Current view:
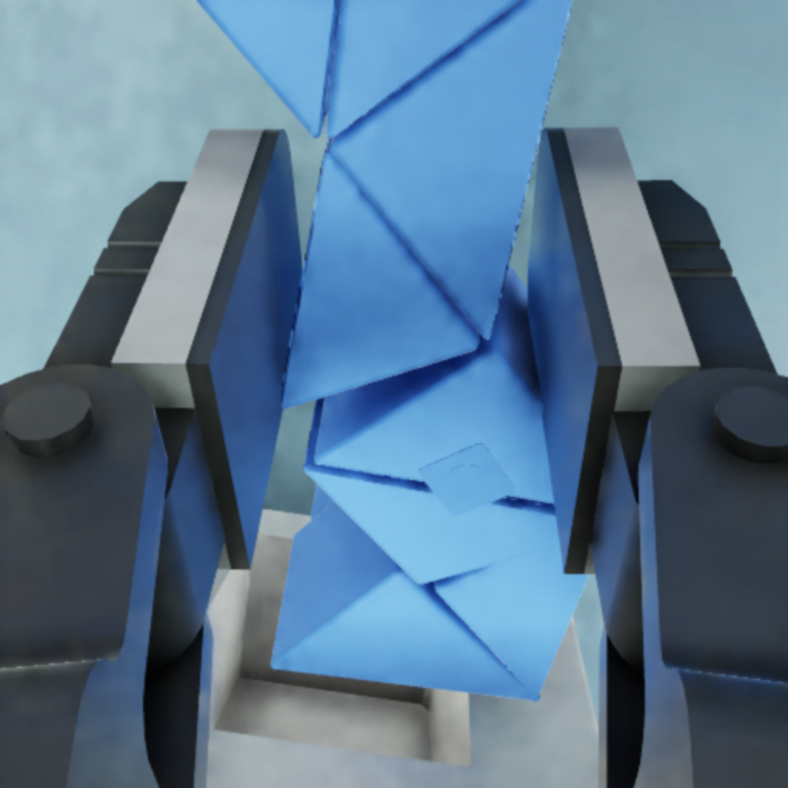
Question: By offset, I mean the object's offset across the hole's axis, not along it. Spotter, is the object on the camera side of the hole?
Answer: Yes

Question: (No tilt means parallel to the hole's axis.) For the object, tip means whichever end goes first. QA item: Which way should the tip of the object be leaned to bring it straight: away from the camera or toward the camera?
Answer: The tip should be leaned 16° toward the camera.

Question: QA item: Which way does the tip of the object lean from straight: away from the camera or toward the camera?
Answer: The tip leans 16° away from the camera.

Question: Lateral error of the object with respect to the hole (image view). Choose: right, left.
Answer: Right

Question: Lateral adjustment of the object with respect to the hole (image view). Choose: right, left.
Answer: Left

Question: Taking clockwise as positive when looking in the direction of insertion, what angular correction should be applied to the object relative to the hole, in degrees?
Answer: 2°
